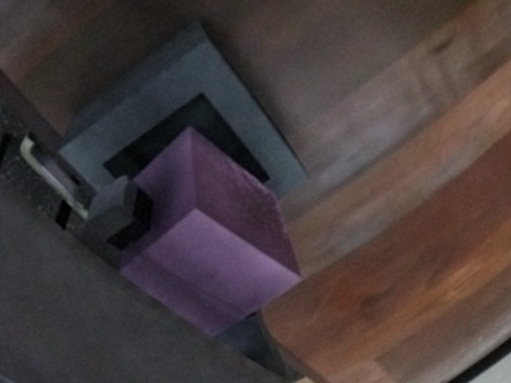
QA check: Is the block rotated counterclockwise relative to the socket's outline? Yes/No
Yes
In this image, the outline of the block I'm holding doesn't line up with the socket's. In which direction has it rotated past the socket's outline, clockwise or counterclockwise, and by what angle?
Counterclockwise, 11°.
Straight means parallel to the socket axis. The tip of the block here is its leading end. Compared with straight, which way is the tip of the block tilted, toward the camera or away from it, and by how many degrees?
Toward the camera, 3°
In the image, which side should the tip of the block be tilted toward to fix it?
Left
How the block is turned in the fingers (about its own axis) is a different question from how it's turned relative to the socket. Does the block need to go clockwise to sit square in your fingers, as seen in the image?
Yes
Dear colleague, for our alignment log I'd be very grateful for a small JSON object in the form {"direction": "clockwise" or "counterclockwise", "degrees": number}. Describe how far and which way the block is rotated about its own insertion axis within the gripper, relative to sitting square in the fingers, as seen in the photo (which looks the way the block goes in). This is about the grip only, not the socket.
{"direction": "counterclockwise", "degrees": 8}
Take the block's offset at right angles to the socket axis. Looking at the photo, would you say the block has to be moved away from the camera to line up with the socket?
No
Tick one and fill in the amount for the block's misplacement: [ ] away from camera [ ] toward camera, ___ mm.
Away from camera, 9.9 mm
